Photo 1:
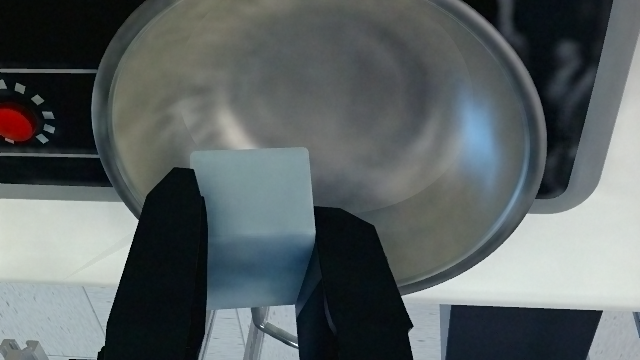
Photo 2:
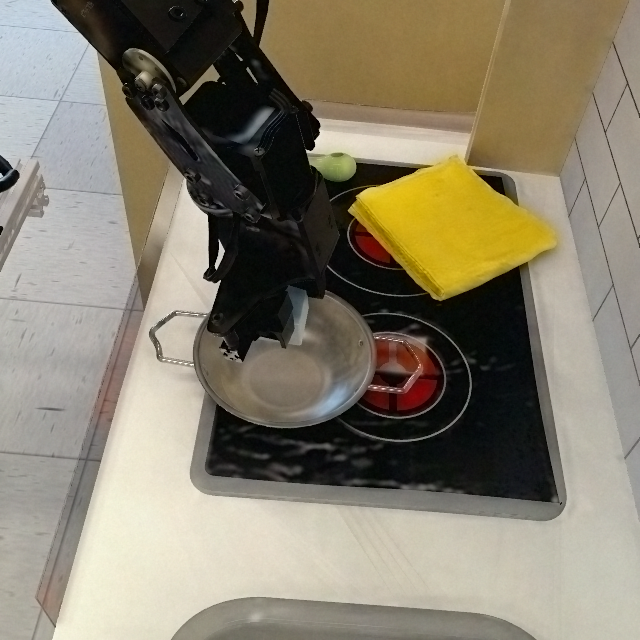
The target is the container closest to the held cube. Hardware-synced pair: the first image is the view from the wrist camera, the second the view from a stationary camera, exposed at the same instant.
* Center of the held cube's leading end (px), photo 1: [251, 188]
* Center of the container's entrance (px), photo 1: [312, 165]
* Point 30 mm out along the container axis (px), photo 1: [295, 269]
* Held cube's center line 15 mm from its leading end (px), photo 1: [253, 241]
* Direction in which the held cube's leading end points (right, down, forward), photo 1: [-0.09, -0.72, 0.69]
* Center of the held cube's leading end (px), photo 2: [282, 323]
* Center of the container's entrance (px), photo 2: [285, 348]
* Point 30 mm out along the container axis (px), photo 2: [287, 312]
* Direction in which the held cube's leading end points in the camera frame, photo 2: [0.01, 0.49, 0.87]
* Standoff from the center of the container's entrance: 5 mm
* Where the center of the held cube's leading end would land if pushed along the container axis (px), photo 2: [282, 328]
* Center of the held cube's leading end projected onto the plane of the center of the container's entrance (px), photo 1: [254, 173]
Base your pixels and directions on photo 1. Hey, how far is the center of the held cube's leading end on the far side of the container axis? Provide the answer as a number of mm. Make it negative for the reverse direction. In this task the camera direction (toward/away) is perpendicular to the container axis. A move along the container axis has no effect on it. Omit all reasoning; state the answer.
6
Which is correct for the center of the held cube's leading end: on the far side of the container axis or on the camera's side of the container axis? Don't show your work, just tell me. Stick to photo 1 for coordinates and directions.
Far side
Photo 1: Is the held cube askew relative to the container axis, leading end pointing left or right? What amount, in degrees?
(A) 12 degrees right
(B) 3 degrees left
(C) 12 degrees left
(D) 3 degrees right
C
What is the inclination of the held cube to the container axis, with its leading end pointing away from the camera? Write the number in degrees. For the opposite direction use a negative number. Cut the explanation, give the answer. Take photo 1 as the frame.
-1
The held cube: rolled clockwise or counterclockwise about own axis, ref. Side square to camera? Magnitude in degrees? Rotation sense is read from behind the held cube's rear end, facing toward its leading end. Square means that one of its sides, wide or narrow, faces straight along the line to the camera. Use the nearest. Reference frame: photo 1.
0 degrees
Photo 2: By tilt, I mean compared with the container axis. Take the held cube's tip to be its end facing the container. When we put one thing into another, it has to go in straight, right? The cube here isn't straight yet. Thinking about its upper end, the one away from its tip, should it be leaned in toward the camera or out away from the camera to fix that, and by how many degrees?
Out away from the camera, 11 degrees.
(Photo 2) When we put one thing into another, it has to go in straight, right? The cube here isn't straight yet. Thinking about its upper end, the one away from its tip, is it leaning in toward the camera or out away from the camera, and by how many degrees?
In toward the camera, 11 degrees.
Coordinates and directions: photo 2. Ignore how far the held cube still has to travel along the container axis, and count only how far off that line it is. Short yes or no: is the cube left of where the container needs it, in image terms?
Yes
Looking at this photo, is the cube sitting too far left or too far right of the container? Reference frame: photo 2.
It's sitting too far left.
